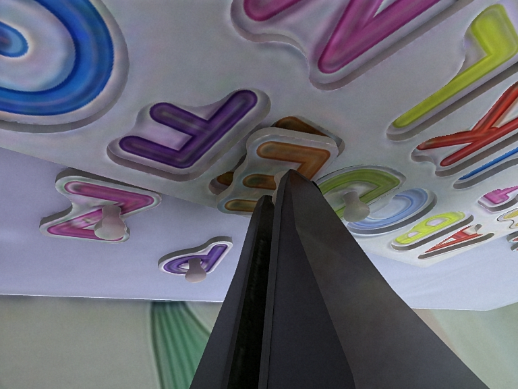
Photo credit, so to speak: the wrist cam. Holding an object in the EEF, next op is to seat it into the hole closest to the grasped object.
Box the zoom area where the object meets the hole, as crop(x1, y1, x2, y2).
crop(160, 40, 410, 290)
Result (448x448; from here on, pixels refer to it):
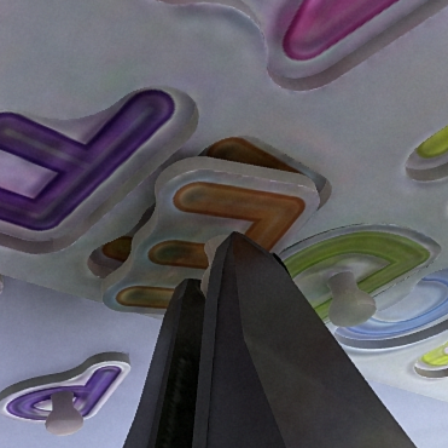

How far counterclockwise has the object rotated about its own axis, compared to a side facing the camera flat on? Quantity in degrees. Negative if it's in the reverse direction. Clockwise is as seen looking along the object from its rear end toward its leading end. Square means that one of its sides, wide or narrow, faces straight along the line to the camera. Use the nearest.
-32.4

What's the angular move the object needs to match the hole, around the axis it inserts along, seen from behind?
17.9 degrees clockwise

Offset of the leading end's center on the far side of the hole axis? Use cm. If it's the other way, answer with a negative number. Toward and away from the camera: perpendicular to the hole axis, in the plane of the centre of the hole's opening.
0.0

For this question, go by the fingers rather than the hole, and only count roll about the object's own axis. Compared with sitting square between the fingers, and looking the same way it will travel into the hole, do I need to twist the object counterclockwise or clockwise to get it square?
clockwise

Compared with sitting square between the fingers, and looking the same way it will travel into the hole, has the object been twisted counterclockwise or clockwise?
counterclockwise

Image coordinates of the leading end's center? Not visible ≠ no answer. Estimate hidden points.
x=200, y=243

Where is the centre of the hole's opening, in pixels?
x=206, y=230

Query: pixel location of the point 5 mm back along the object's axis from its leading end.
x=205, y=264

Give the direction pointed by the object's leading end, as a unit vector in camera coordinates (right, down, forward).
[-0.17, -0.83, 0.53]

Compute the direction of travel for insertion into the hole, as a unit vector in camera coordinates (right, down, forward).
[-0.18, -0.83, 0.52]

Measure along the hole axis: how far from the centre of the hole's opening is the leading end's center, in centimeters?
0.2 cm

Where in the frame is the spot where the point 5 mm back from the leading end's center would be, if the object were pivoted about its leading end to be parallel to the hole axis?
x=205, y=264

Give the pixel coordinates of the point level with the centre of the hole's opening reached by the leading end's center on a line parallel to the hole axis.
x=198, y=234
